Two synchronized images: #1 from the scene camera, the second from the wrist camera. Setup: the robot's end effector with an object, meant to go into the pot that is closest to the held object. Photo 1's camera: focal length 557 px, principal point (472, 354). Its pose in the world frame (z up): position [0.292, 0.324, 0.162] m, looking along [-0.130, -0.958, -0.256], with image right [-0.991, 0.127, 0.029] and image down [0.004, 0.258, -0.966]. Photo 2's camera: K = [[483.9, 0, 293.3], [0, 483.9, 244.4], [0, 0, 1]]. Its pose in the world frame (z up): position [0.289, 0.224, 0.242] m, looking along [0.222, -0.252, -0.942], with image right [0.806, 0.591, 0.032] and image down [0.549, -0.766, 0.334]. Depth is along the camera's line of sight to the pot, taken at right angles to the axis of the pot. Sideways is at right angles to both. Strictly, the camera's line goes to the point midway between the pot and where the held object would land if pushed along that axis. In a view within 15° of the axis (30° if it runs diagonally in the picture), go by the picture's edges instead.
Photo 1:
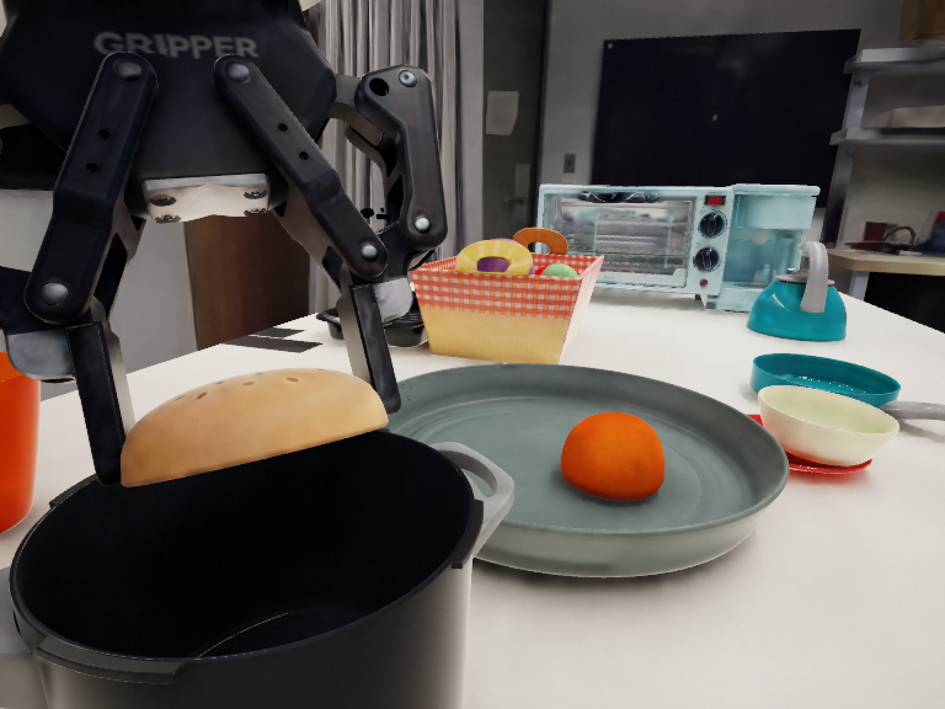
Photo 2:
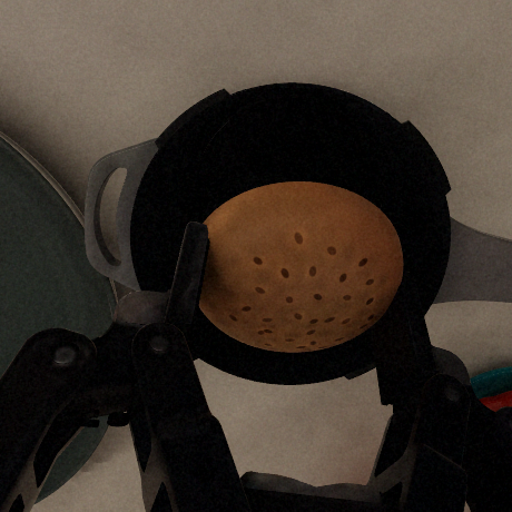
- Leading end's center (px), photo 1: (267, 454)
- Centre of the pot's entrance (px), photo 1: (271, 503)
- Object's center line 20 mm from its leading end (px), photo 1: (253, 382)
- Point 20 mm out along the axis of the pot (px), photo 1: (267, 436)
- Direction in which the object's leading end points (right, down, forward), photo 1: [0.22, 0.97, -0.07]
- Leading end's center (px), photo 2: (295, 263)
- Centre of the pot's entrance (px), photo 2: (292, 250)
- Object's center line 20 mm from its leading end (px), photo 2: (294, 311)
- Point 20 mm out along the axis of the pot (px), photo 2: (293, 272)
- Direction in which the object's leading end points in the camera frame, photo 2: [0.01, -0.68, 0.73]
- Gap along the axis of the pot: 15.1 mm
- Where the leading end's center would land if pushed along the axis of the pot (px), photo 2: (294, 247)
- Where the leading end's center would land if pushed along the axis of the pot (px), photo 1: (270, 505)
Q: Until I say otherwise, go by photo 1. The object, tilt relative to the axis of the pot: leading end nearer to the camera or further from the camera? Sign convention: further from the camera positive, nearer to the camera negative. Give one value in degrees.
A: -23
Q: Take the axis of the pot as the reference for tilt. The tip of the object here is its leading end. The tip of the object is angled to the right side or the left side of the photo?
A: It is angled to the right side.
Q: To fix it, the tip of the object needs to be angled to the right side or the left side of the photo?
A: It needs to be angled to the left side.
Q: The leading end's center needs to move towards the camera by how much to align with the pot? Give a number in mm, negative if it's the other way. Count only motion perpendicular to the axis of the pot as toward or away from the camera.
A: -1.1
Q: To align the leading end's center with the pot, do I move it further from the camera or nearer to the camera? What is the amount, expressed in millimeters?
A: Further, 1.1 mm
